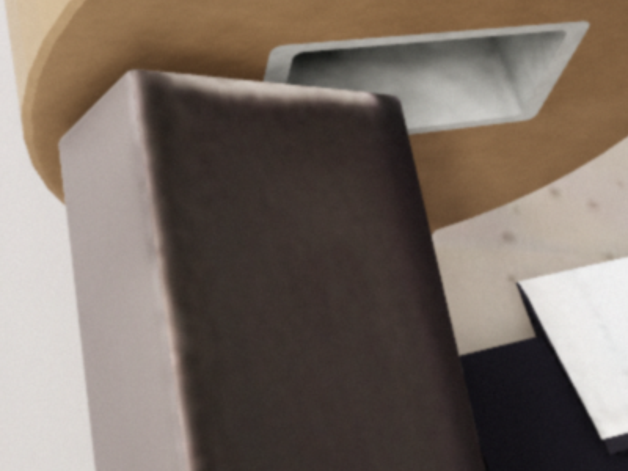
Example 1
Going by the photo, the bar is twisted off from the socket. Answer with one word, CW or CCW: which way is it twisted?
CW

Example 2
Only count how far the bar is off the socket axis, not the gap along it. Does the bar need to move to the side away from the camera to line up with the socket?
Yes

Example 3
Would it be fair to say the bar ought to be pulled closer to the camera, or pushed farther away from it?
pushed

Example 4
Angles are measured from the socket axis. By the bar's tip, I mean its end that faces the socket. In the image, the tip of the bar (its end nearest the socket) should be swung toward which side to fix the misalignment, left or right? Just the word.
left

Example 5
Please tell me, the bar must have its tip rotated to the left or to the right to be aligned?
To the left.

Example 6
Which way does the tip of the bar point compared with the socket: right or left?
Right

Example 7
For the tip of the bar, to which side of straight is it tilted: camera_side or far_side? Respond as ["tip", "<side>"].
["tip", "camera_side"]

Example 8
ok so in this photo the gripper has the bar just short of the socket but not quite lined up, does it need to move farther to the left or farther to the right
farther to the right

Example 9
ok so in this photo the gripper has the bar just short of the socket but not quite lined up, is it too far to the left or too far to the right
too far to the left
